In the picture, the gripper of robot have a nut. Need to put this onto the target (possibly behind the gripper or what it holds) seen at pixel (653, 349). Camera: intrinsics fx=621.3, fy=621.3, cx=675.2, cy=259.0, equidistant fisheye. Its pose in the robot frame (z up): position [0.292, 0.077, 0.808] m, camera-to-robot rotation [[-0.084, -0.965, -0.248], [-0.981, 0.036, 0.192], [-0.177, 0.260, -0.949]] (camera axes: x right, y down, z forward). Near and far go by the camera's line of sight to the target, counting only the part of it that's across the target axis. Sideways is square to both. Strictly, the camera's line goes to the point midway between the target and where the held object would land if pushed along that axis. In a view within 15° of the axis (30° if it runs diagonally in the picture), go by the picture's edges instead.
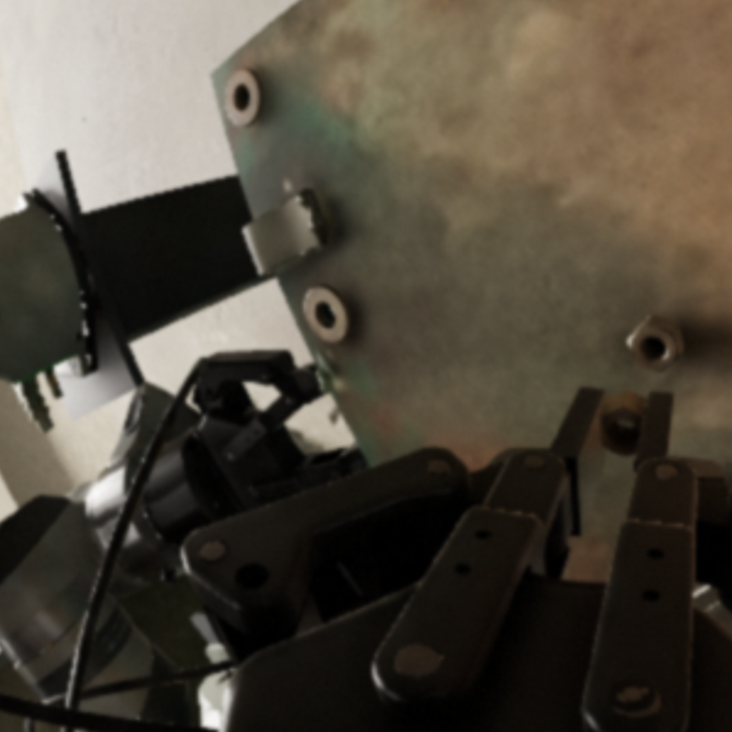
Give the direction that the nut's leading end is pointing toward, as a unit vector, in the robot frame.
[0.10, 0.11, -0.99]
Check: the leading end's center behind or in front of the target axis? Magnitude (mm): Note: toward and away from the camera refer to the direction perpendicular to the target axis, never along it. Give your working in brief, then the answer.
Leading end at (628, 414), target at (653, 349)
Gap along the axis ≈ 26.0 mm
Pushed straight on, it lands at (649, 372)
Its miss has a component of 23.0 px away from the viewer
Scale that way ≈ 2.95 px/mm
Offset = 23.0 / 2.95 = 7.8 mm
Final answer: behind, 7.8 mm
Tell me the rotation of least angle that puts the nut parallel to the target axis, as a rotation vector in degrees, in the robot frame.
[-6, 6, 0]
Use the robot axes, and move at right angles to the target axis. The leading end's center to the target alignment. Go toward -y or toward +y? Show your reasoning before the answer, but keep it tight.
Move to the right ≈ -2.2 mm, along [-0.51, -0.86, 0.00]
Move away from the viewer ≈ -7.8 mm, along [-0.86, 0.51, 0.00]
y: -2.2 × -0.86 + -7.8 × 0.51 = -2.1 mm
Final answer: -y
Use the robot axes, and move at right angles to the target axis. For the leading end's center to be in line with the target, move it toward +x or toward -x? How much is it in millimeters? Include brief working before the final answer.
Move to the right ≈ -2.2 mm, along [-0.51, -0.86, 0.00]
Move away from the viewer ≈ -7.8 mm, along [-0.86, 0.51, 0.00]
x: -2.2 × -0.51 + -7.8 × -0.86 = 7.8 mm
Final answer: +x, 7.8 mm
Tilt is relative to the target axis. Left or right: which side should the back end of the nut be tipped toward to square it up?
Left
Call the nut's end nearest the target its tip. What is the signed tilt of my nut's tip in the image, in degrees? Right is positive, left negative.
-8°
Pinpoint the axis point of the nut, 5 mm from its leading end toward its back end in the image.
(625, 425)
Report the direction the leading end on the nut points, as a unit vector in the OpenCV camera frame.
[0.06, -0.35, 0.93]
